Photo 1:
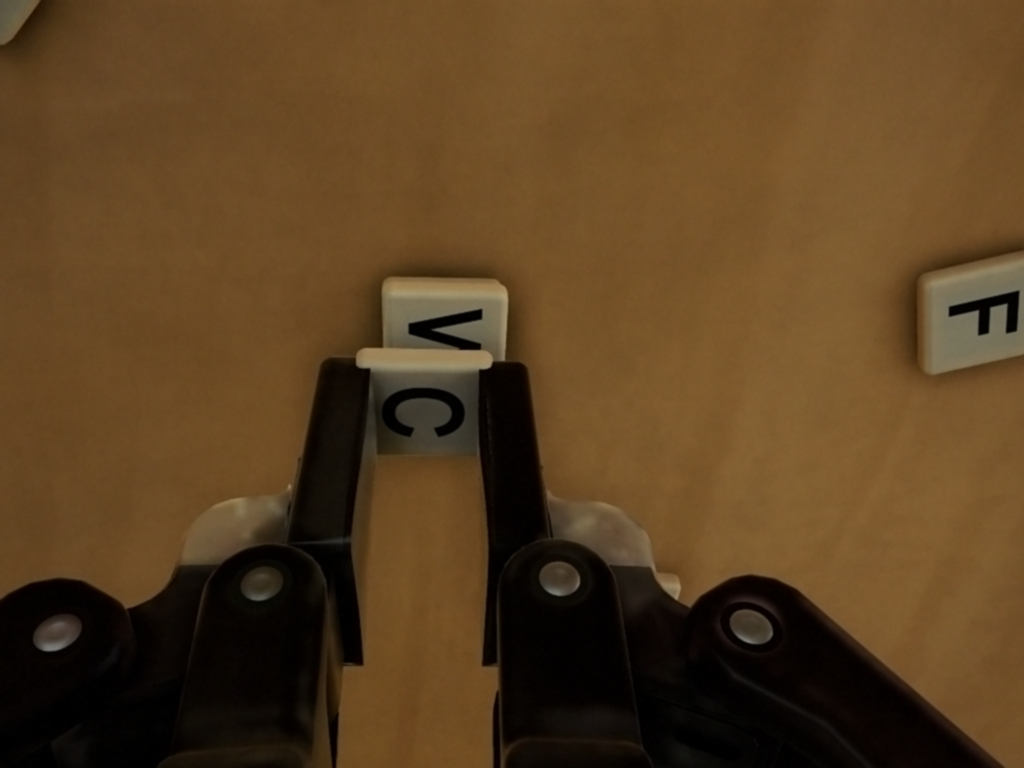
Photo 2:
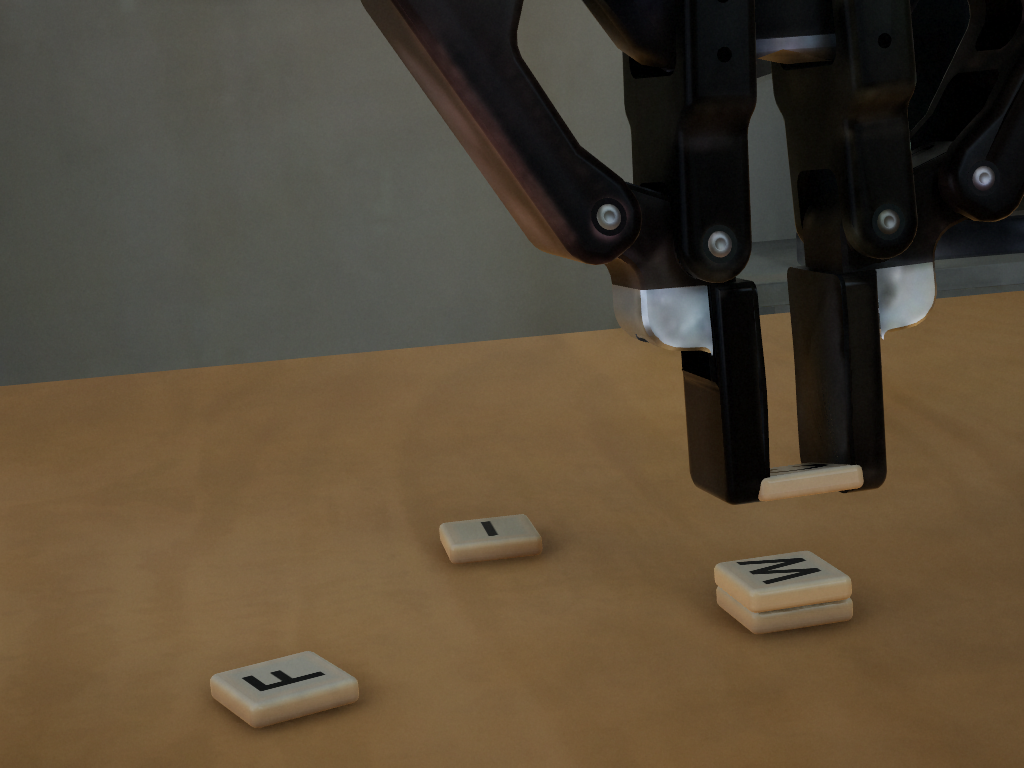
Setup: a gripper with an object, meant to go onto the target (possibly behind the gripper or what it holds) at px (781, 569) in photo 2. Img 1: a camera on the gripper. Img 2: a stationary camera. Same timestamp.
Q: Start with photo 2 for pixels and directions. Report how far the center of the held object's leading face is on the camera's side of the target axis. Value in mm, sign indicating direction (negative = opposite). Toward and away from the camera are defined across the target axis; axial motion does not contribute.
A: -1.0
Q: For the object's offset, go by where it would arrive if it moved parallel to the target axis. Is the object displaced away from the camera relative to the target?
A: Yes
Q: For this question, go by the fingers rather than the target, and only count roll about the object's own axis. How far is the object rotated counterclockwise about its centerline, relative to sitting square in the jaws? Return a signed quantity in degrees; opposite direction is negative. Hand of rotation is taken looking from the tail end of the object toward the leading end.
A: -1
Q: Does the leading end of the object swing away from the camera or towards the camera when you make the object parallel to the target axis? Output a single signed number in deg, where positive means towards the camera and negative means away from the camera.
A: -10
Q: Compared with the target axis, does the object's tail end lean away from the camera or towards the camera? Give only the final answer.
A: Away
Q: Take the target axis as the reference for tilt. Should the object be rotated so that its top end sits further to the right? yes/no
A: yes
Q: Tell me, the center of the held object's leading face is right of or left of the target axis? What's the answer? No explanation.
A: Right
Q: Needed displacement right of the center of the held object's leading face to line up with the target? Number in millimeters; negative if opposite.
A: -2.9
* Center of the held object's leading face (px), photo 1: (424, 394)
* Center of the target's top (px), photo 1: (446, 346)
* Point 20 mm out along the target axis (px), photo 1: (445, 422)
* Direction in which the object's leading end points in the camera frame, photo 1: [-0.05, -0.70, 0.71]
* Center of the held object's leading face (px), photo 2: (794, 492)
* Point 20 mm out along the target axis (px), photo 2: (776, 457)
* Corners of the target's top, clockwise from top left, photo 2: (711, 562), (810, 548), (854, 576), (750, 591)
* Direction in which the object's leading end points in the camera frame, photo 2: [0.12, 0.99, 0.01]
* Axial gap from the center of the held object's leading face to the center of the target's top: 13.4 mm
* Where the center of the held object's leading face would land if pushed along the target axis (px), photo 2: (797, 567)
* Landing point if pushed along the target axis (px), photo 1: (426, 345)
